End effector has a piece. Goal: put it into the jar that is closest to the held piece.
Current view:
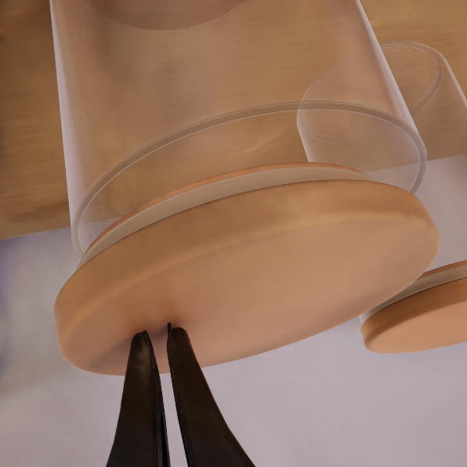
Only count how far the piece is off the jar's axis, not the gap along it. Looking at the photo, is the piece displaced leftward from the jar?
Yes
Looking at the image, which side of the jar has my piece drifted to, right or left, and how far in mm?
Left, 6.6 mm
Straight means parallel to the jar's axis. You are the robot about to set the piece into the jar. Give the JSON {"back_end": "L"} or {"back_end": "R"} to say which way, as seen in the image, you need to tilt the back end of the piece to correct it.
{"back_end": "L"}
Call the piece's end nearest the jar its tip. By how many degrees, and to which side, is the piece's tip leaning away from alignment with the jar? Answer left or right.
3.1 degrees, left
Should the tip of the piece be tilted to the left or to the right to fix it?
The tip should be tilted to the right.
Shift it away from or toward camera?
Toward
